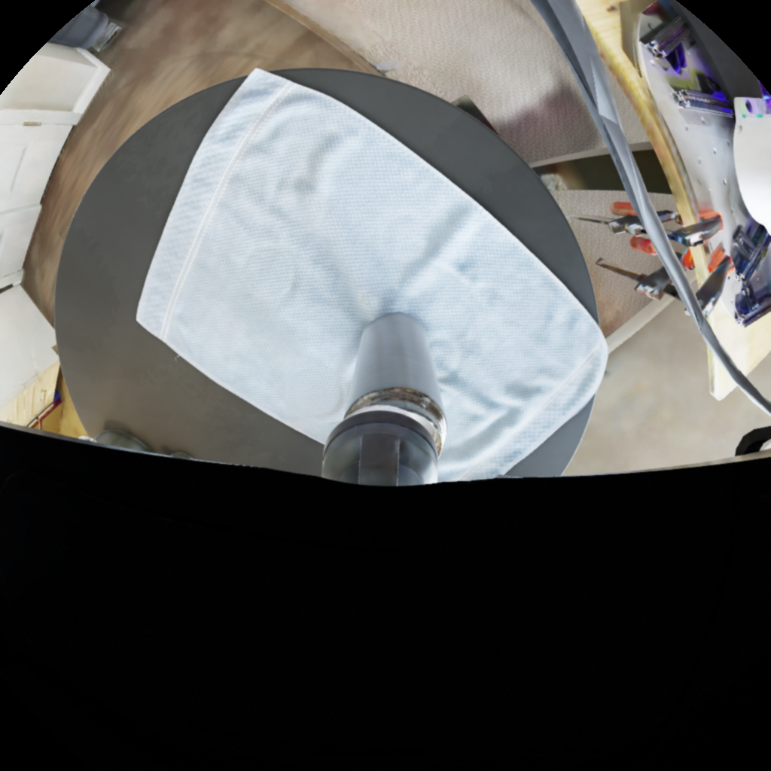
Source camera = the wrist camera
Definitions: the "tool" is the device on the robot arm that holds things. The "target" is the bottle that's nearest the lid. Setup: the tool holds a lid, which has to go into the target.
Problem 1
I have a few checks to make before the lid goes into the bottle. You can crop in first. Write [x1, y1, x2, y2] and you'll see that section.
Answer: [290, 360, 480, 550]
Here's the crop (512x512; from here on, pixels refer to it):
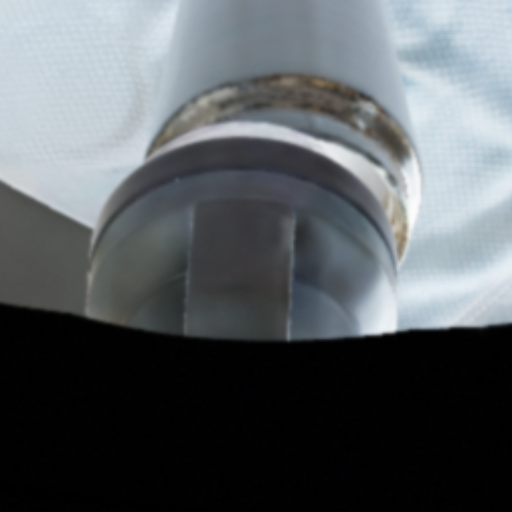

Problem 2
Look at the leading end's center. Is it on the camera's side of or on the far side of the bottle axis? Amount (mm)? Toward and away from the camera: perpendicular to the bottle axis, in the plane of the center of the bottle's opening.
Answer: camera's side, 8 mm

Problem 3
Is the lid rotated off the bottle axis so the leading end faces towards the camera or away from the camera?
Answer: away

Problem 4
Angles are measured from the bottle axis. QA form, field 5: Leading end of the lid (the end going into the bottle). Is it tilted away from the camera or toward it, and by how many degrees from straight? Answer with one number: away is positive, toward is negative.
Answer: 5°

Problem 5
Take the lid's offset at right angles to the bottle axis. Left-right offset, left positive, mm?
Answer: 10 mm

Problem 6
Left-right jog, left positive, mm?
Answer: -10 mm

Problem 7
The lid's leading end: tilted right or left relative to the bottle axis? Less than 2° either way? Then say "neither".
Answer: neither

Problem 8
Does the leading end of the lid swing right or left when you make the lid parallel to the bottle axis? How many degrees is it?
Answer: 0°

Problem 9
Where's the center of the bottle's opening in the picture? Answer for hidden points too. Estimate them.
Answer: (281, 238)

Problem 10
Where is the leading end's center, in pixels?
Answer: (245, 227)

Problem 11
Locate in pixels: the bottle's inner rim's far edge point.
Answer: (279, 323)

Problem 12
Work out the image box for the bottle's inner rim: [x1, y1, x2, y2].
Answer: [160, 137, 404, 321]

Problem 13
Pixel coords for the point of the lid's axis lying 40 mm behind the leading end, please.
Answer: (240, 323)

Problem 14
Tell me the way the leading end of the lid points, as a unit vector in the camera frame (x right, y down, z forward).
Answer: [0.02, -0.43, 0.90]

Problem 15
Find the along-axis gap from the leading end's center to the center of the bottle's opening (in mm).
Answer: 5 mm

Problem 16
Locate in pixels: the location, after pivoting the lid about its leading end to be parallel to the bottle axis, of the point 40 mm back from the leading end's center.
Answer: (240, 333)

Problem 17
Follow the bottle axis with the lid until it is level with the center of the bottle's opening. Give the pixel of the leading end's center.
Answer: (245, 216)

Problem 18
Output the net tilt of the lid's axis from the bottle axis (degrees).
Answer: 5°
